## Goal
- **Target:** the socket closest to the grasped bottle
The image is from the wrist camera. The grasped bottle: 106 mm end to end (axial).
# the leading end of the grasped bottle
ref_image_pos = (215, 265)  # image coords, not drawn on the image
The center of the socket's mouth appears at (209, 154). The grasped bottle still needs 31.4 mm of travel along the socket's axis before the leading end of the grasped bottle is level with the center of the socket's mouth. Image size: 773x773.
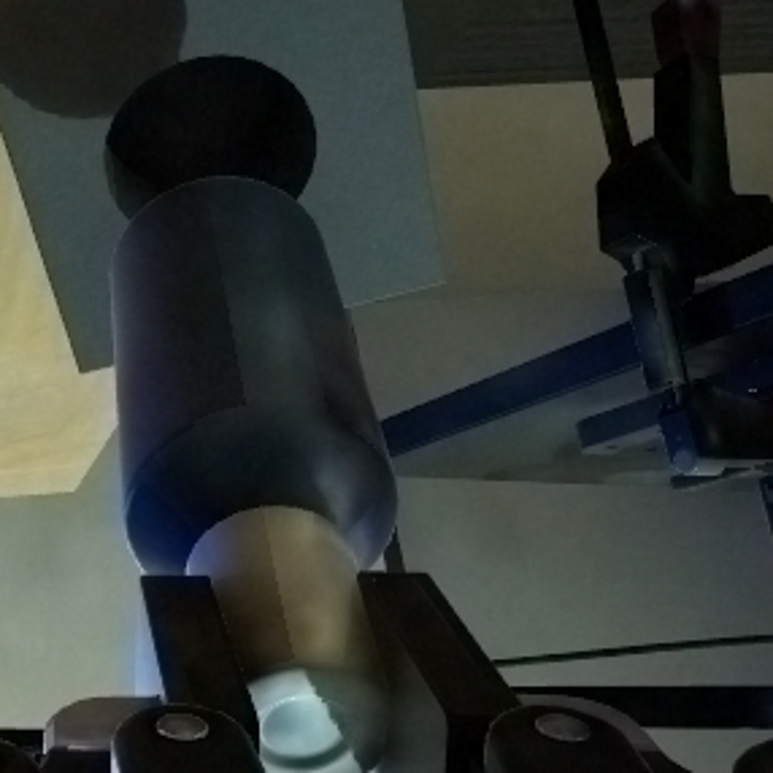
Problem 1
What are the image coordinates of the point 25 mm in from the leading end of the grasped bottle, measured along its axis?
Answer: (232, 343)

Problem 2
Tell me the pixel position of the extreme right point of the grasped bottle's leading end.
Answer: (319, 238)

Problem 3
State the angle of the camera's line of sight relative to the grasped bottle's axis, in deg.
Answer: 29

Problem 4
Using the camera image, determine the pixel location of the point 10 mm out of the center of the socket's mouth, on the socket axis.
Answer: (215, 177)

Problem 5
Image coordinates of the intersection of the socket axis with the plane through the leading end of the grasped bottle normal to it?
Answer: (230, 231)

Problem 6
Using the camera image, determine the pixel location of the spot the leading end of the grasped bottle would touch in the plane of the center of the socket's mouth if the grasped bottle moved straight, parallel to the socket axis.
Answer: (196, 186)

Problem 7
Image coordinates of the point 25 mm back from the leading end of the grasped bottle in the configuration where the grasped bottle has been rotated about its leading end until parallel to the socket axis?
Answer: (233, 341)

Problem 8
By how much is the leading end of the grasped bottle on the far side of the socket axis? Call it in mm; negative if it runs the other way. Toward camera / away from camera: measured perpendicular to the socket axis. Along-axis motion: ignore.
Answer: +5.6

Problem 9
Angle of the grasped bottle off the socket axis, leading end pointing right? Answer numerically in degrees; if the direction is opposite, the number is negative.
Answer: +1
